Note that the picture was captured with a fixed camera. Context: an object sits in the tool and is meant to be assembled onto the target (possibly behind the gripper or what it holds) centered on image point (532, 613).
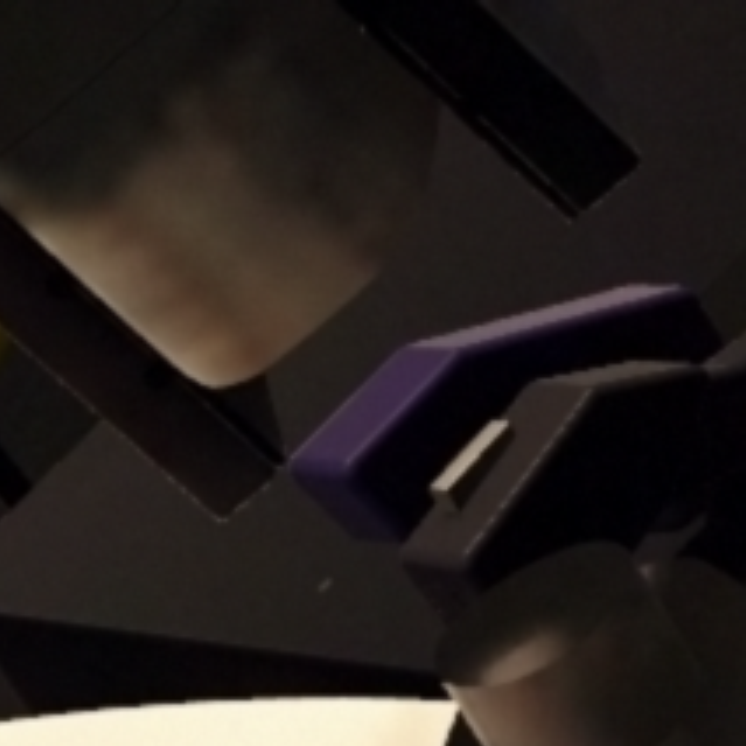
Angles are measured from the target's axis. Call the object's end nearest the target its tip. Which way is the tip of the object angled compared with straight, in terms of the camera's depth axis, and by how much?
Away from the camera, 5°
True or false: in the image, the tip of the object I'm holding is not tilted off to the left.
True
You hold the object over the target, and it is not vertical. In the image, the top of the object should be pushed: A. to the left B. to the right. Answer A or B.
B
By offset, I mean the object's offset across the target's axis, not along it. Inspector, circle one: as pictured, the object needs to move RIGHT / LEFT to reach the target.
Left
